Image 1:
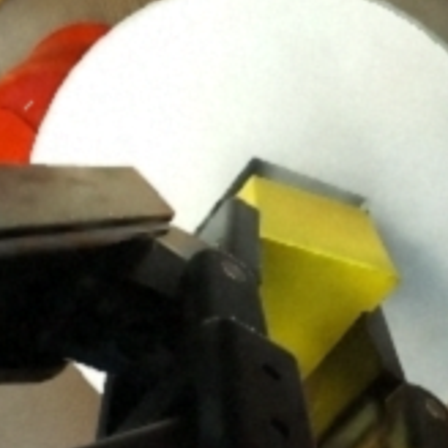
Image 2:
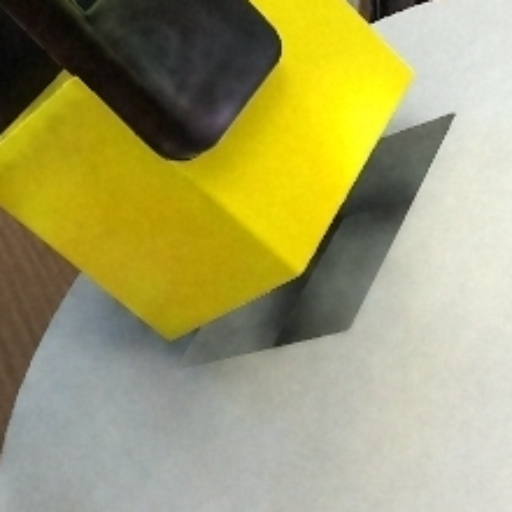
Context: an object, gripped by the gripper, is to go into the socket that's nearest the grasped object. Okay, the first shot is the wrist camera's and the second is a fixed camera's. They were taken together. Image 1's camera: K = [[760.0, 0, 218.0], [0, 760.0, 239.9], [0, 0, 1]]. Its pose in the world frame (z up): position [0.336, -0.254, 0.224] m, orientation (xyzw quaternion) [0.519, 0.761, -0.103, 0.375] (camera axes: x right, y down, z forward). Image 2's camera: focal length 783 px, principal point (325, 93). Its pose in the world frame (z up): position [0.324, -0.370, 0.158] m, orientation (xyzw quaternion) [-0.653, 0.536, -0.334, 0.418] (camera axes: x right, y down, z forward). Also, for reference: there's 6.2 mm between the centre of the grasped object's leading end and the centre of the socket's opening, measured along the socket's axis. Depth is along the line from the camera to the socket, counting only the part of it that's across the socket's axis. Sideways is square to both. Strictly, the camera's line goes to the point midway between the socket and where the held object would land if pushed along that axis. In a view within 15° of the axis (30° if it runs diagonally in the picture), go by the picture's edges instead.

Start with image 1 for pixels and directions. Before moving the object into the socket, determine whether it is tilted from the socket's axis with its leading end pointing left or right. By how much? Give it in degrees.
12° left
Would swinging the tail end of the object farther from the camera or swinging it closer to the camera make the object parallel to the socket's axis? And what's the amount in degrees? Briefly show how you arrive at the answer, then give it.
Leading end at (258, 255)
20 mm back along its center line: (260, 291)
If it were straight, that would be at (245, 280)
The difference has a component of 3.4 px farther from the camera
At about 4.41 px/mm, that's 3.4 / 4.41 = 0.8 mm
Its tail end leans asin(0.8 / 20) = 2° that way, so its leading end points closer to the camera
So: 2° closer
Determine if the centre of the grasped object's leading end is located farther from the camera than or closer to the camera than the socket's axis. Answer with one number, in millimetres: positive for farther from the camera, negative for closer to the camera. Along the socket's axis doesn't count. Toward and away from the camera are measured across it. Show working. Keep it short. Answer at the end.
Image 1: leading end at (258, 255), socket at (260, 242)
Image 2: leading end at (297, 203), socket at (321, 235)
Let g be the gap along the axis, d the offset away from image 1's camera, and s the offset to the right in image 1
s ≈ 1.1 mm
In image 1 it looks 3.0 mm out along the axis: 0.28 g + 0.96 d - 0.01 s = 3.0
In image 2 it looks 6.1 mm out along the axis: 0.83 g + 0.39 d + 0.4 s = 6.1
Solving: g = 6.2 mm, d = 1.3 mm
So: 1.3
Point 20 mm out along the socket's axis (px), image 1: (247, 264)
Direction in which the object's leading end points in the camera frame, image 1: [0.03, -0.37, 0.93]
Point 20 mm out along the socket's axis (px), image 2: (246, 144)
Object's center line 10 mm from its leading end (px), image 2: (251, 159)
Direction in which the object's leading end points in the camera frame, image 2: [0.67, 0.68, 0.29]
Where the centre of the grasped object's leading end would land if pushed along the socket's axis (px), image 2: (318, 229)
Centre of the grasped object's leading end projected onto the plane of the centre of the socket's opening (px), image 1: (261, 248)
